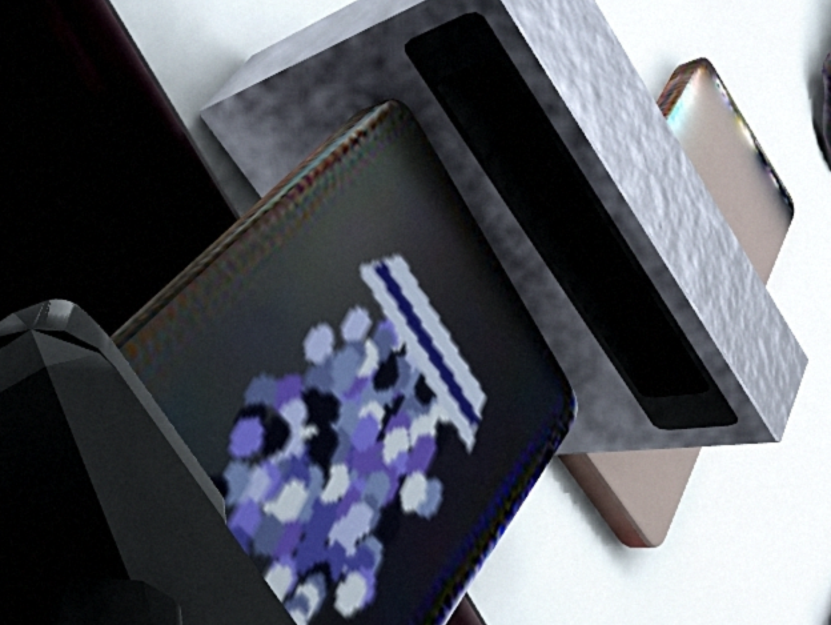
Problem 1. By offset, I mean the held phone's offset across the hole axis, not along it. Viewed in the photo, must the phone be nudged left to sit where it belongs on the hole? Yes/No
No

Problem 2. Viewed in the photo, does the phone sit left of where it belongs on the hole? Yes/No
Yes

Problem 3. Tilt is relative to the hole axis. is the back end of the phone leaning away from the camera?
no

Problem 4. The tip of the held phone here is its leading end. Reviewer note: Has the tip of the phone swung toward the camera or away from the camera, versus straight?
The tip has swung 4° away from the camera.

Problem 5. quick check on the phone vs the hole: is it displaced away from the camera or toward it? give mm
away from the camera, 9 mm

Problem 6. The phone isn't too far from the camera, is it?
Yes, it is.

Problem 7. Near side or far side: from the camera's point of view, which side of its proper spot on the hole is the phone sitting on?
Far side

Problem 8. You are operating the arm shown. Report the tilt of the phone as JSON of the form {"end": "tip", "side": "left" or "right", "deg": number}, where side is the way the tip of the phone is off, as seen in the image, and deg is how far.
{"end": "tip", "side": "right", "deg": 5}
